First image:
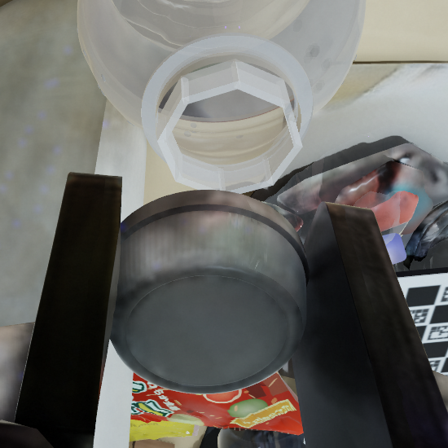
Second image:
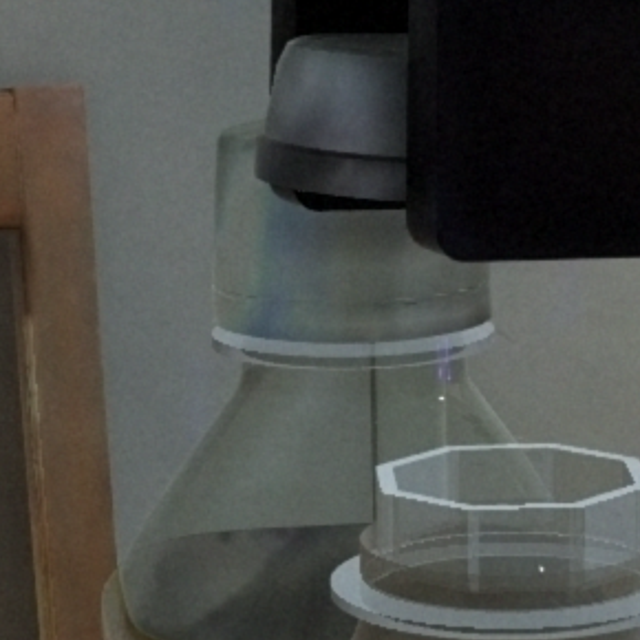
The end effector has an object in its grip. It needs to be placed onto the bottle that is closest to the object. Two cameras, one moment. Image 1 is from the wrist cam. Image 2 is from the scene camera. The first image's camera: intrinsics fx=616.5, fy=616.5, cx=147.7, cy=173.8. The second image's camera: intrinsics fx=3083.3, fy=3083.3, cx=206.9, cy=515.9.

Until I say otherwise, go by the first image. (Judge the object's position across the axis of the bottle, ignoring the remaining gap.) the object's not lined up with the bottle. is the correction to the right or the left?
to the right
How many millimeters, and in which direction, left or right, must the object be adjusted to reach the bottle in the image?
6 mm, right
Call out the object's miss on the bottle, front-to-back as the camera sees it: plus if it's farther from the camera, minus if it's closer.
+4 mm
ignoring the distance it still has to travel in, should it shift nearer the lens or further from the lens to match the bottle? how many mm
nearer the lens, 4 mm
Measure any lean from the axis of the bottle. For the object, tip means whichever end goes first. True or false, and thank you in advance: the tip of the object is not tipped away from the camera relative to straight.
False
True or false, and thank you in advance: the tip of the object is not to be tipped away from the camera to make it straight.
True
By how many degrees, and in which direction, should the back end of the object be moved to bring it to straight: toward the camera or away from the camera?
4°, away from the camera
